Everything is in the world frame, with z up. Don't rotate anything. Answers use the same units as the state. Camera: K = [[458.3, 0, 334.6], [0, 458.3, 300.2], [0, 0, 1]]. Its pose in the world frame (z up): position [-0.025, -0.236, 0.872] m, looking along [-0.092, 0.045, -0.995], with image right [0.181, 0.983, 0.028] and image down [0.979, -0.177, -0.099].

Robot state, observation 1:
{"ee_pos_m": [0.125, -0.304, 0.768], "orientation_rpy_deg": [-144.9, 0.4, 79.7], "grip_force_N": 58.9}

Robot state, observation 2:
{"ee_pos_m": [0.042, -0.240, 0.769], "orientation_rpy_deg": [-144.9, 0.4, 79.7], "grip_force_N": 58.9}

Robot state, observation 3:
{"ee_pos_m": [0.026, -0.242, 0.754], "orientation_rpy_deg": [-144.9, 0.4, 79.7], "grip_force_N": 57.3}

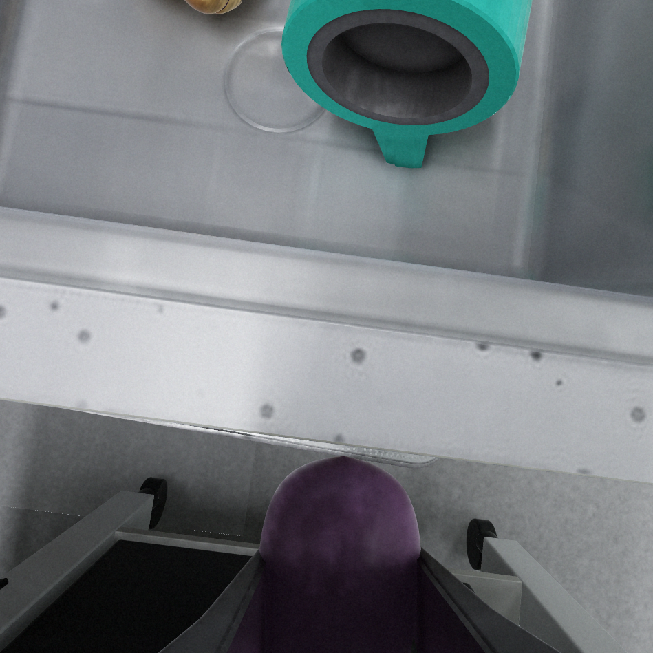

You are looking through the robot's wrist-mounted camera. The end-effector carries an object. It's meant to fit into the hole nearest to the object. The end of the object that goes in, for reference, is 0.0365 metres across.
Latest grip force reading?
57.3 N

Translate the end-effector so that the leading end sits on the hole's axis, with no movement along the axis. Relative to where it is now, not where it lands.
[-0.002, -0.006, 0.002]

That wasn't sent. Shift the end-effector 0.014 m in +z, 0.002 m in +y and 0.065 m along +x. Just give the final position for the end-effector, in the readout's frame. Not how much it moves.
[0.091, -0.240, 0.768]

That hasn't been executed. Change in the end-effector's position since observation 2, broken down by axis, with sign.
[-0.016, -0.002, -0.015]
